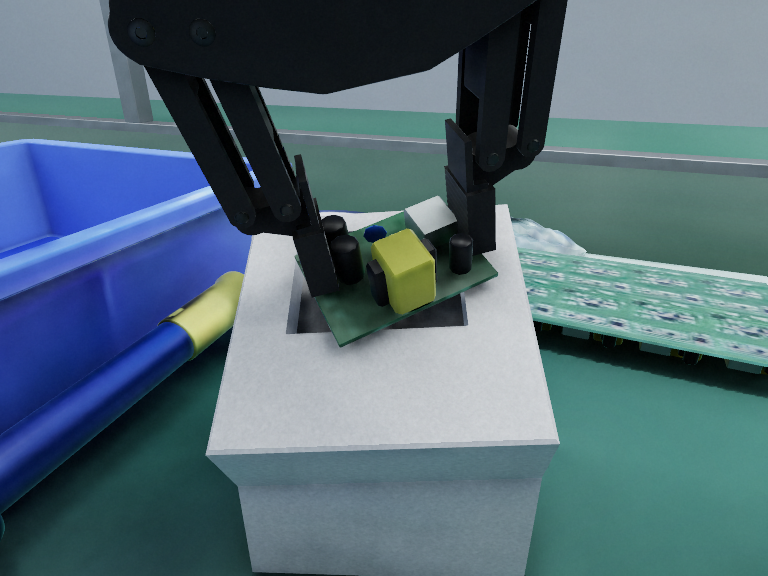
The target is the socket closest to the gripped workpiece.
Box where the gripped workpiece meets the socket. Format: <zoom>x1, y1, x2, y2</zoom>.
<zoom>220, 70, 580, 430</zoom>
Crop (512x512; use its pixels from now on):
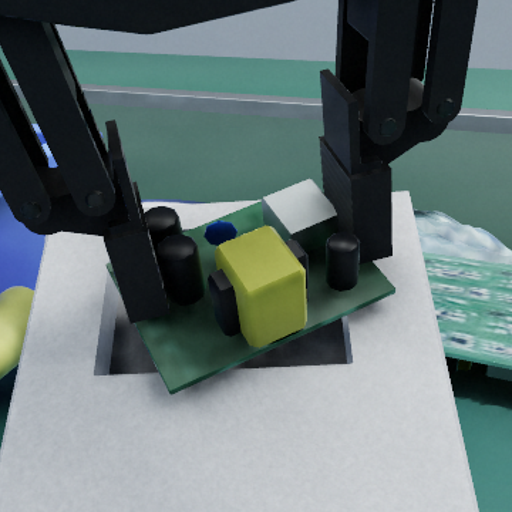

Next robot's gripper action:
Twist the gripped workpiece 25° clockwise, as seen from its rear end. Move the gripped workpiece 5 mm left. Then guide it straight in.

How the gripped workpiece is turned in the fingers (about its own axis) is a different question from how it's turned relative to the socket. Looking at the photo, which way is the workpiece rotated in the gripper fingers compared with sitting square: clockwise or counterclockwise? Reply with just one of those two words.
counterclockwise

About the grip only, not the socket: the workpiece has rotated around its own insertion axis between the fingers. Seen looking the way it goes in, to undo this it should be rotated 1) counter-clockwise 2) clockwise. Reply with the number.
2

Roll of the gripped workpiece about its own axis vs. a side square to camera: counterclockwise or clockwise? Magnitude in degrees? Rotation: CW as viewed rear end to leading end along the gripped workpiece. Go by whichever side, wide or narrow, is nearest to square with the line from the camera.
20° counterclockwise

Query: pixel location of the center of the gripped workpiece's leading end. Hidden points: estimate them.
[245, 280]

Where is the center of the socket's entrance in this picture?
[222, 292]

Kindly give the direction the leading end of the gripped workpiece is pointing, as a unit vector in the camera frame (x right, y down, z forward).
[0.10, 0.62, 0.78]

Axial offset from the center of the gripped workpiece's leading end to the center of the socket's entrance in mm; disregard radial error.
3 mm

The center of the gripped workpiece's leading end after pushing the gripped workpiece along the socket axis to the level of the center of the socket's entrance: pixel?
[246, 288]
